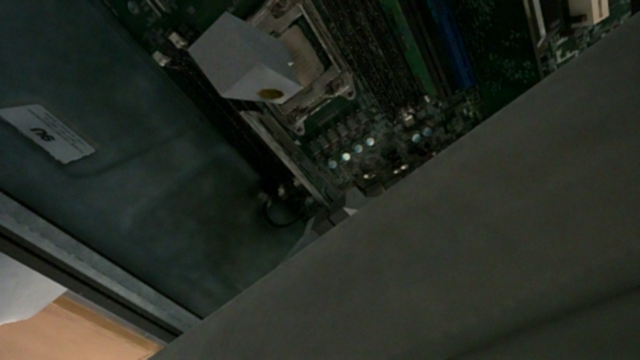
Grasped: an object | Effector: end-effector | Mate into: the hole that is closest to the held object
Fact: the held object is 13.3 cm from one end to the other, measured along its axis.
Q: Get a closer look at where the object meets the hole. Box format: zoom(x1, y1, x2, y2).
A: zoom(150, 20, 390, 260)
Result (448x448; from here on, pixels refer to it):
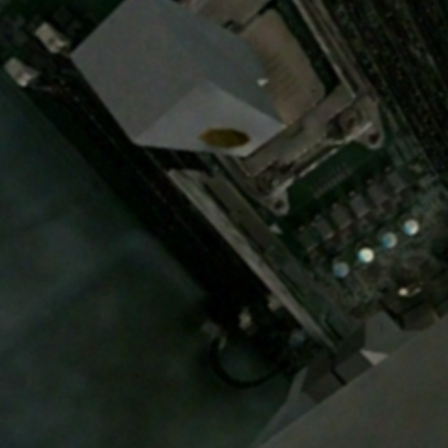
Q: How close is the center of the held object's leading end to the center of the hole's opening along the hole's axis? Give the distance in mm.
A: 4.3 mm
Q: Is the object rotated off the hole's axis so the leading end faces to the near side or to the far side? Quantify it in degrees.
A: 4° to the far side
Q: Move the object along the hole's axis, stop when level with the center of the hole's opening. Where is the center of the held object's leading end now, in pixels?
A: (187, 159)
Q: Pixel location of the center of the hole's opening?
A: (229, 139)
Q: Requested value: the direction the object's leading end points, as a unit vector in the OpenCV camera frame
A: [-0.66, -0.75, -0.12]
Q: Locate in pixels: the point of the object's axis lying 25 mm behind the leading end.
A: (260, 244)
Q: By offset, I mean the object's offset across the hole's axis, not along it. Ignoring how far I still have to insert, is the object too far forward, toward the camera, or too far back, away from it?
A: It's too far forward.
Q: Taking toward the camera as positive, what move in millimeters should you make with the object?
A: -7.8 mm
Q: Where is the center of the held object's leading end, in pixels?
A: (197, 172)
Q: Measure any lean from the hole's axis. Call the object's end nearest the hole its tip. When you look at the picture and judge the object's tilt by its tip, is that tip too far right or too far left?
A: The tip is too far left.
